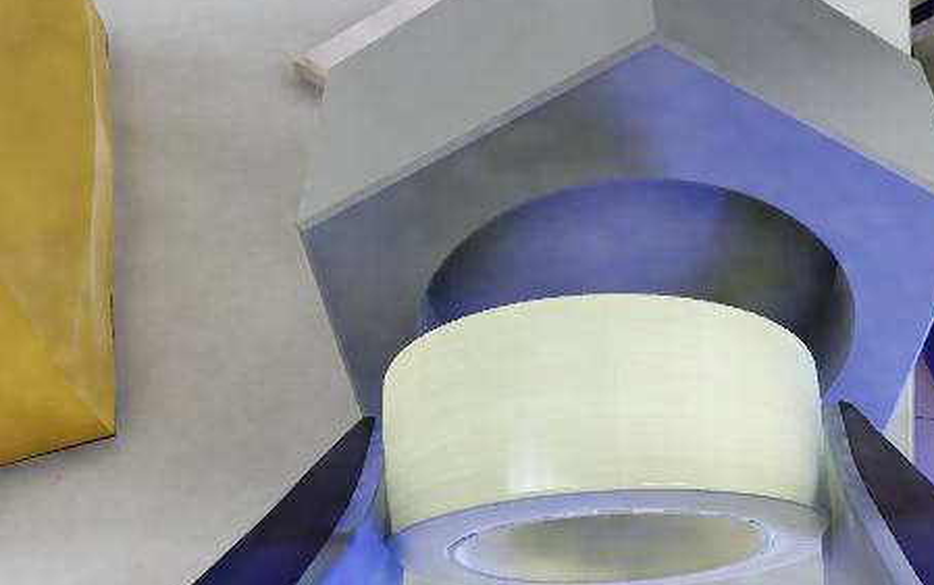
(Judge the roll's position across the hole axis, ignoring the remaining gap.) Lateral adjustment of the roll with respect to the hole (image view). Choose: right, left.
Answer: Right
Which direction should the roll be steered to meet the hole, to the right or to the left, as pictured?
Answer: It should be steered to the right.
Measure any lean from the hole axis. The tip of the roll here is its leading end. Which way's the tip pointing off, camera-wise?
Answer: Toward the camera.
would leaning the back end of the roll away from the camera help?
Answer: no
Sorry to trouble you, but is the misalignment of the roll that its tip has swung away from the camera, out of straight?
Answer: No
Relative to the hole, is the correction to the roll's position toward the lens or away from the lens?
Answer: Away from the lens
